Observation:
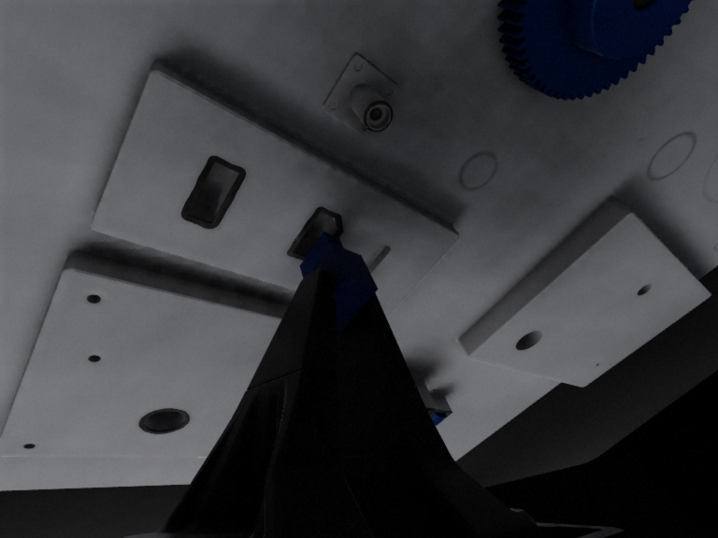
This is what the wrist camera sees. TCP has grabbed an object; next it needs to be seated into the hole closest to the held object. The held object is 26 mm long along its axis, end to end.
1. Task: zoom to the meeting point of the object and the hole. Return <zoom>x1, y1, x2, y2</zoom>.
<zoom>260, 190, 400, 330</zoom>
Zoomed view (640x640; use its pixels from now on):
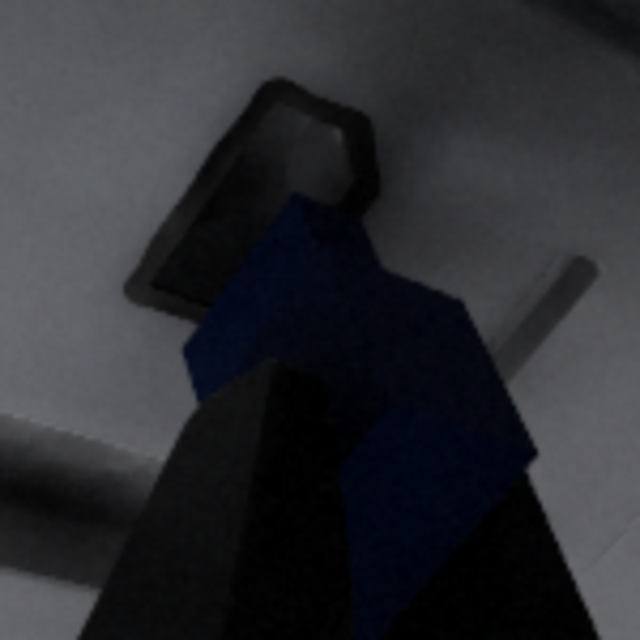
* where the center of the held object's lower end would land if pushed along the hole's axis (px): (269, 258)
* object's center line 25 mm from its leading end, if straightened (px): (366, 521)
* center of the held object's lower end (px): (281, 289)
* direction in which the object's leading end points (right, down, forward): [-0.31, -0.65, 0.70]
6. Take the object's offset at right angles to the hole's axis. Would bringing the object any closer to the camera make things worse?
No
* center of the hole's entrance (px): (265, 218)
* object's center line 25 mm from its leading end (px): (371, 522)
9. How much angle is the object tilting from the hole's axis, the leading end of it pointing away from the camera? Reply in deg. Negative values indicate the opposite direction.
-1
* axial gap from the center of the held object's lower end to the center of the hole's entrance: 3.8 mm
